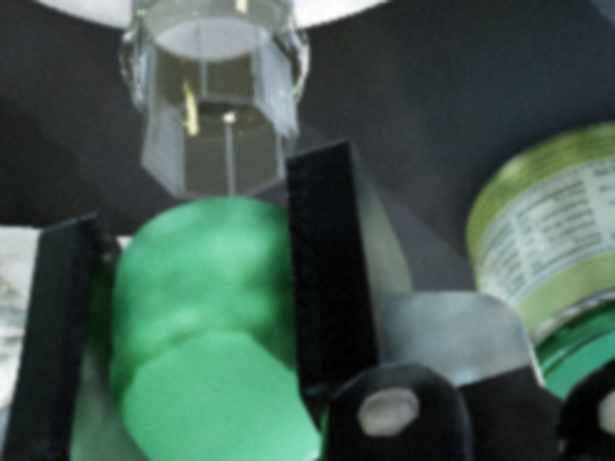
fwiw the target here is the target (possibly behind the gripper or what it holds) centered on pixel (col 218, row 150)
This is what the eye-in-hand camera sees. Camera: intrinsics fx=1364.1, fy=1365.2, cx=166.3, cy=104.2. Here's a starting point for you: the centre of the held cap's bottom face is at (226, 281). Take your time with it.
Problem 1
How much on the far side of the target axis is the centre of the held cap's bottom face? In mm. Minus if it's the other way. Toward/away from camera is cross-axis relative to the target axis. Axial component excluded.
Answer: -4

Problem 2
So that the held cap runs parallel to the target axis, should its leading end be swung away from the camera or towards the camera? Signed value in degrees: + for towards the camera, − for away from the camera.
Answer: 6

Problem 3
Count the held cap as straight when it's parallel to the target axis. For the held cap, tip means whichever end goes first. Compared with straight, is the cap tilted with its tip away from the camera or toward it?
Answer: It's tilted with its tip away from the camera.

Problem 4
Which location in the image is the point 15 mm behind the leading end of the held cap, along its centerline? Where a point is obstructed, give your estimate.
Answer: (231, 382)

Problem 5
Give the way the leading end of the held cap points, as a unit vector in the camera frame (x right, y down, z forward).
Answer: [0.00, -0.59, 0.80]

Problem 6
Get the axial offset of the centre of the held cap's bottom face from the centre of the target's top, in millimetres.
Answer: 25 mm

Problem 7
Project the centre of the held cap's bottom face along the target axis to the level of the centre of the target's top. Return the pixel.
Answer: (219, 130)

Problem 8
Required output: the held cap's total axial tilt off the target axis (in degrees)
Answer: 6°
